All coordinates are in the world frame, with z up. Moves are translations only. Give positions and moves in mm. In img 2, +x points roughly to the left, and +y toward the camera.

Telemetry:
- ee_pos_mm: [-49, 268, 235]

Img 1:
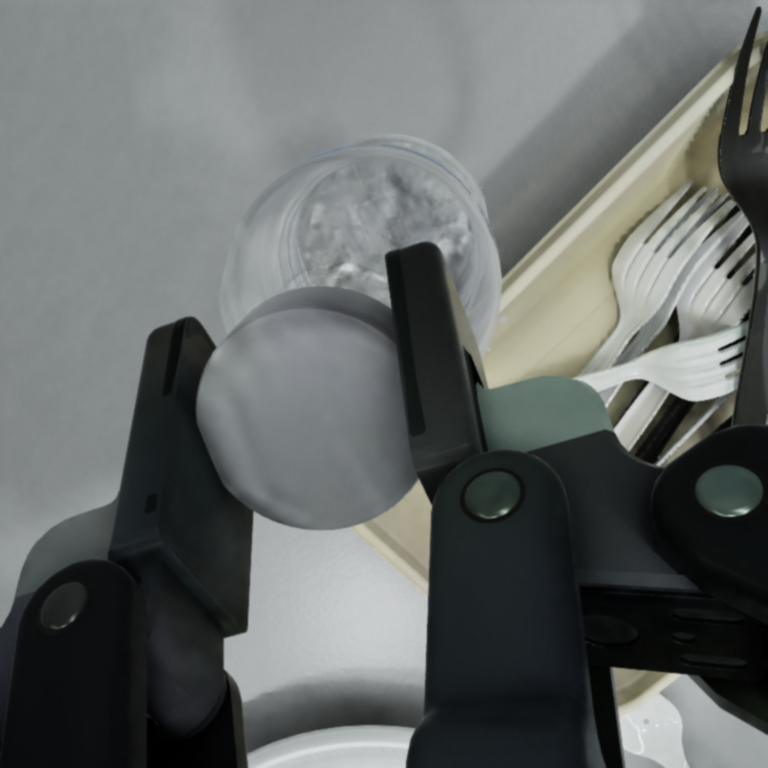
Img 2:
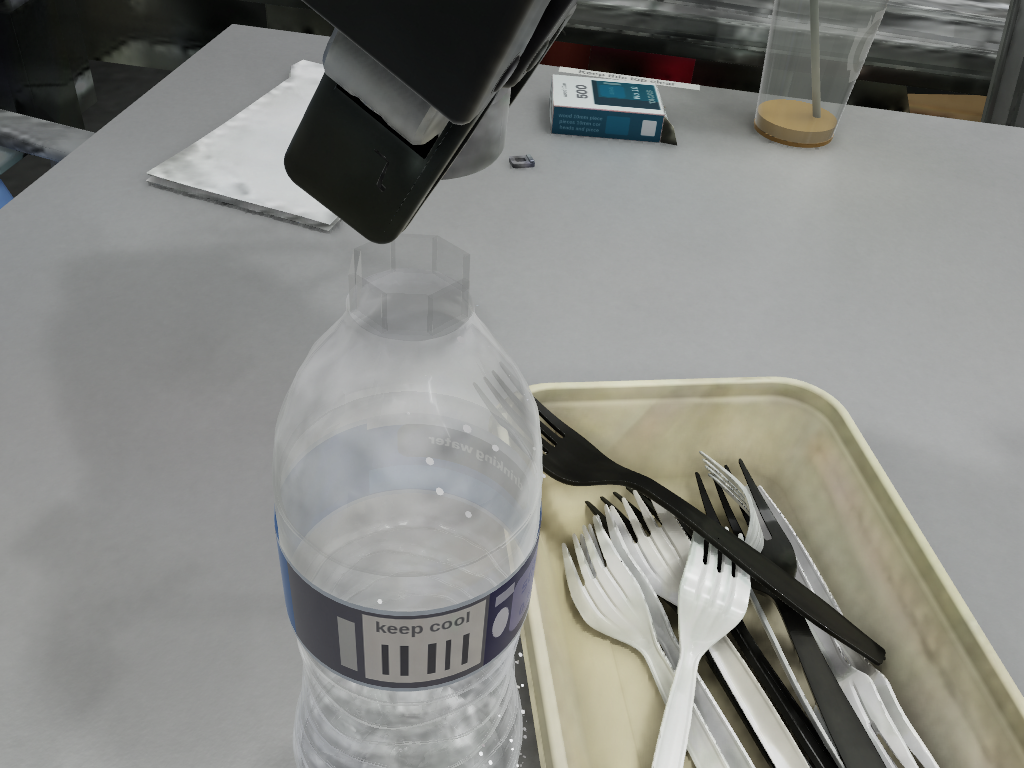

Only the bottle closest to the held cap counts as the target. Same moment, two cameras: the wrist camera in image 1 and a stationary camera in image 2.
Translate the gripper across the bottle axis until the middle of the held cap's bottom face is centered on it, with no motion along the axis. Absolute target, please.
[-48, 269, 235]
